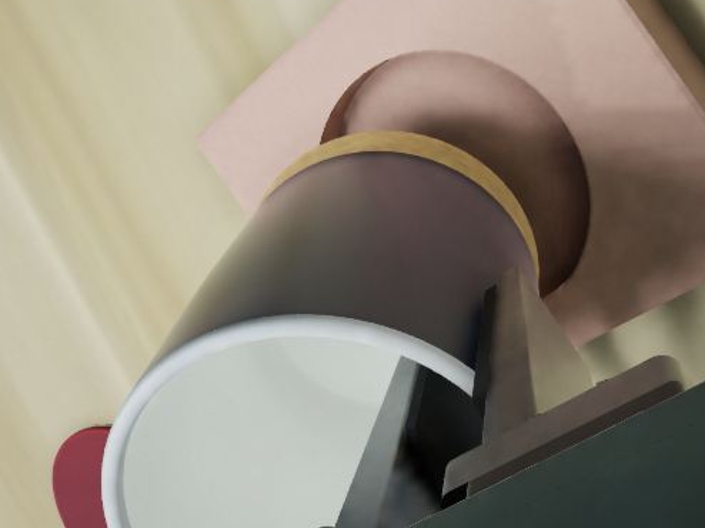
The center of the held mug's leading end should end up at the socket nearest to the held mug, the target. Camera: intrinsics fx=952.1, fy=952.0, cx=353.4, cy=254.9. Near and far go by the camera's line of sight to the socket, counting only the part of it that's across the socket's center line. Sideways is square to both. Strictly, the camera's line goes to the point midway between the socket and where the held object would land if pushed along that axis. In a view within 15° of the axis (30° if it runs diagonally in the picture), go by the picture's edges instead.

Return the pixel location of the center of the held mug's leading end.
x=389, y=271

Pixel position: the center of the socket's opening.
x=444, y=197

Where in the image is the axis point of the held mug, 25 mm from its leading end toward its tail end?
x=378, y=315

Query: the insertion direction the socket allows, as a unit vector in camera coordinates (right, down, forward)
[0.46, -0.36, 0.81]

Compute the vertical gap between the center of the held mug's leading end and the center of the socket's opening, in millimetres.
16.9

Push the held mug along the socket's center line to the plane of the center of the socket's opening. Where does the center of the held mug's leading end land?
x=415, y=248

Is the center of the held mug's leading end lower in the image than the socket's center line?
yes

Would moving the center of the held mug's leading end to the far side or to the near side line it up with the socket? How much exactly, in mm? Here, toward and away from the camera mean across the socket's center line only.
17.4 mm to the near side

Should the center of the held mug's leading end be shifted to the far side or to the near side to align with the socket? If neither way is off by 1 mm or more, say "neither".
near side

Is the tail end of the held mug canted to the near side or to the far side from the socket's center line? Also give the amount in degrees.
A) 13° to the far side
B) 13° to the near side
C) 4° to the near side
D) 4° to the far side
B

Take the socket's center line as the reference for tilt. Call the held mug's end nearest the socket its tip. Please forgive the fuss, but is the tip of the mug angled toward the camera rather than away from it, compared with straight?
No

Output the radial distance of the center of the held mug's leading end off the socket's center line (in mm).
18.3

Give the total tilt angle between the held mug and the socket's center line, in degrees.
19
